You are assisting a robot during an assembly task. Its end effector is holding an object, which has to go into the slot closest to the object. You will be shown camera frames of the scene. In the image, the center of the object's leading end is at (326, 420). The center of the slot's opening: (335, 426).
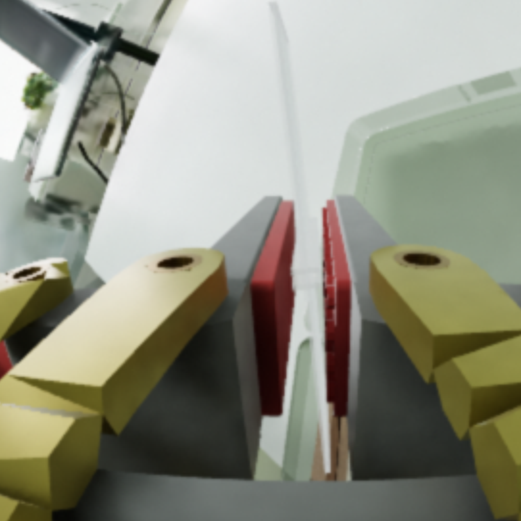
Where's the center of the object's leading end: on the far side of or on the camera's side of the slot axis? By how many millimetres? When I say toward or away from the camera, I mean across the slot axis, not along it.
1.7 mm to the far side

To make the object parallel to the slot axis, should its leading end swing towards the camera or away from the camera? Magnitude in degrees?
1 degree towards
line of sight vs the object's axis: 51 degrees
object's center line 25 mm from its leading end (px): (319, 351)
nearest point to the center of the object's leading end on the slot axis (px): (335, 422)
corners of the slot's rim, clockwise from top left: (335, 383), (343, 382), (336, 483), (325, 483)
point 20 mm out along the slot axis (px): (332, 371)
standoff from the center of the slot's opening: 1.4 mm

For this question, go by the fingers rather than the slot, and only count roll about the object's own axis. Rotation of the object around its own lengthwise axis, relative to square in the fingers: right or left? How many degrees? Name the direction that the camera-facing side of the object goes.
0 degrees

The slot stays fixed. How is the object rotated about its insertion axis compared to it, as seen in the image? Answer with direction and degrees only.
counterclockwise 5 degrees

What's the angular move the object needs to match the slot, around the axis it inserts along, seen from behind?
5 degrees clockwise
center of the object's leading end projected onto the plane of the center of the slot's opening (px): (326, 423)
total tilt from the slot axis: 1 degree
